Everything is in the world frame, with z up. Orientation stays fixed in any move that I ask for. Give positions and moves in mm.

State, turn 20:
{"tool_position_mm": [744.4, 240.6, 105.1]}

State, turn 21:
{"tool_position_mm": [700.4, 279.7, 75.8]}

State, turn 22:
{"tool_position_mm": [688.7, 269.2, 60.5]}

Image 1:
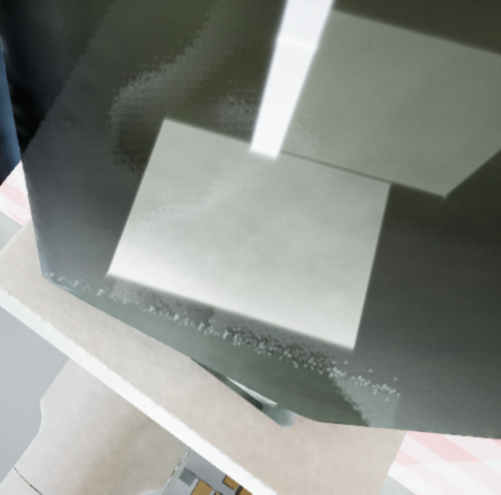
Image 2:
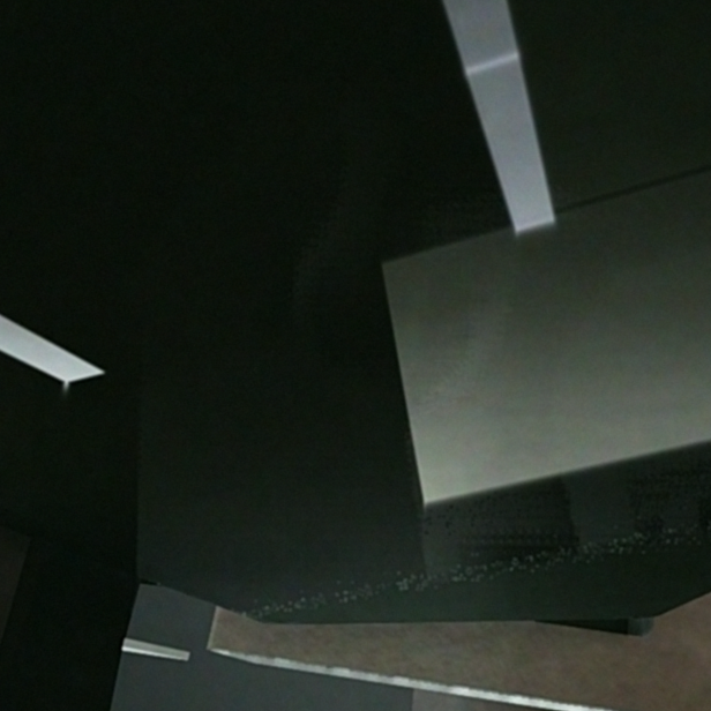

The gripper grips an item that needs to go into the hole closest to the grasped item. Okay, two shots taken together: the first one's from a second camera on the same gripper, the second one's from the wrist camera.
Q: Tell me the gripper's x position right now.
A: 688.7 mm
